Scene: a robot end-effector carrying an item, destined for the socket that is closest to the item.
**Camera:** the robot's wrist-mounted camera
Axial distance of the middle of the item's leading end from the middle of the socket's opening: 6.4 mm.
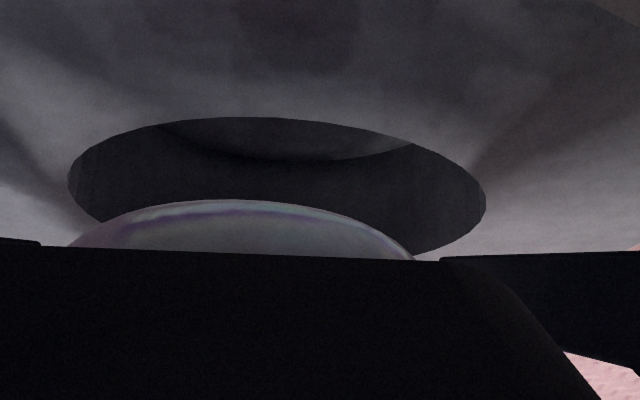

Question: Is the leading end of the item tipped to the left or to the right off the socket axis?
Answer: Left
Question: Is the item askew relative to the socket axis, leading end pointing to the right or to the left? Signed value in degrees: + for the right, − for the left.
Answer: -2
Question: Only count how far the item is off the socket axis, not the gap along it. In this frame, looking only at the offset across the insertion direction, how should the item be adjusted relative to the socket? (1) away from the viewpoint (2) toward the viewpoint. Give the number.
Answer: 2
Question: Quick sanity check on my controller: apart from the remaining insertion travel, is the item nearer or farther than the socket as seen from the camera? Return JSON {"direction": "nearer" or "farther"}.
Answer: {"direction": "farther"}
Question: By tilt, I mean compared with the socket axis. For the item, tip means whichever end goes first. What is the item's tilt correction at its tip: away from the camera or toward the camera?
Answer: The tip needs 2° toward the camera.
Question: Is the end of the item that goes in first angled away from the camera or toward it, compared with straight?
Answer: away
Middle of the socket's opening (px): (278, 211)
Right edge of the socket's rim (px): (477, 225)
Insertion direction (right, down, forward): [0.04, -0.93, 0.36]
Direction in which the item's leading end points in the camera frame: [0.00, -0.92, 0.38]
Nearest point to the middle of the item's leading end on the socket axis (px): (276, 246)
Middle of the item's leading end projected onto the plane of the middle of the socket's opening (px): (248, 218)
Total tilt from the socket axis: 2°
